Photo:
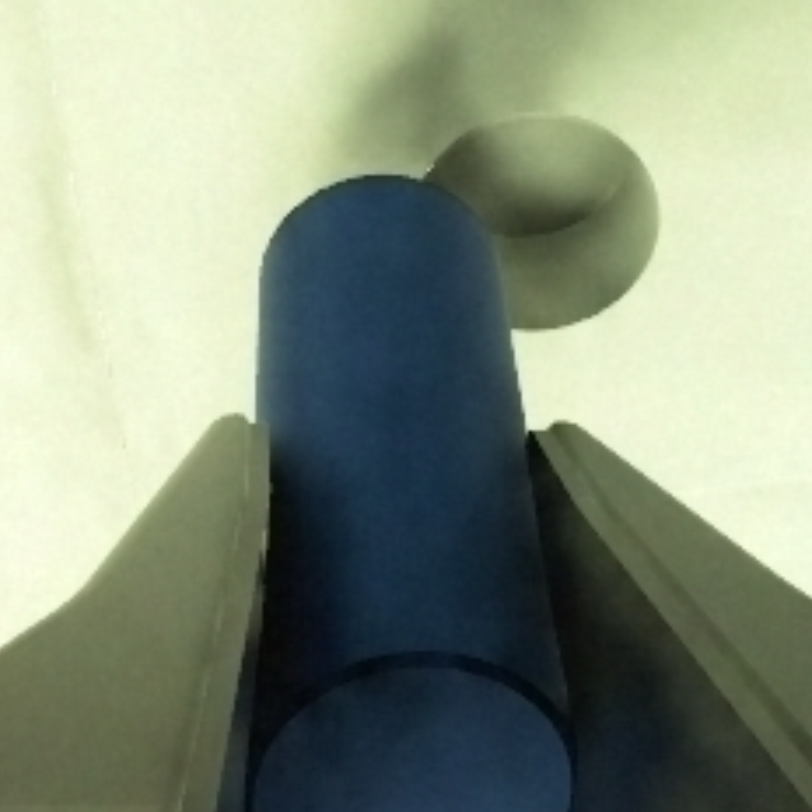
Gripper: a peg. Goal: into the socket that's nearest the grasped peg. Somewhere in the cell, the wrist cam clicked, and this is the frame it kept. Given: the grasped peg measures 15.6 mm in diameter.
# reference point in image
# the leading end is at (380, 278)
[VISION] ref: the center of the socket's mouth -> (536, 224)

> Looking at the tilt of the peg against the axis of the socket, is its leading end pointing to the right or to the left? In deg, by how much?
left, 1 deg

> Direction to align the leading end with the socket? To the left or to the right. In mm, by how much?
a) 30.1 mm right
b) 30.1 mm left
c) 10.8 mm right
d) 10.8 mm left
c

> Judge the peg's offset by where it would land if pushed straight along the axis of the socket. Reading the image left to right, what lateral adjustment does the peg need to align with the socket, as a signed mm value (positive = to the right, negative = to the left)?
+10.8 mm

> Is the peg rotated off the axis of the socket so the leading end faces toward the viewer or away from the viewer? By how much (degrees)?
away, 1 deg

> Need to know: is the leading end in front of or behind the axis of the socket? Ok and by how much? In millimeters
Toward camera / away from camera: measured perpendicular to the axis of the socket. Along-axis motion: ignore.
in front, 2.7 mm

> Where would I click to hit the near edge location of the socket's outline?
(529, 113)

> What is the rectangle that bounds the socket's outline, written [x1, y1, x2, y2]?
[412, 113, 658, 329]

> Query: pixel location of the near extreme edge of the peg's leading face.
(369, 171)

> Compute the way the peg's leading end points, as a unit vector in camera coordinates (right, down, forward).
[-0.13, -0.40, 0.91]

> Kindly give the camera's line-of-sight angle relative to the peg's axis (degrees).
29 deg

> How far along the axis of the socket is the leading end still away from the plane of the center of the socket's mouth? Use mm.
10.1 mm

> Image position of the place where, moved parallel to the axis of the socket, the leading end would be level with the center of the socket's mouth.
(378, 204)

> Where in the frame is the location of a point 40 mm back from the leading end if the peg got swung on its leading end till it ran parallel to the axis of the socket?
(390, 683)

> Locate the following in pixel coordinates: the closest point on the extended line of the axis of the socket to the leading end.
(547, 298)

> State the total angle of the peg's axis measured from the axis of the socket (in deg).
2 deg
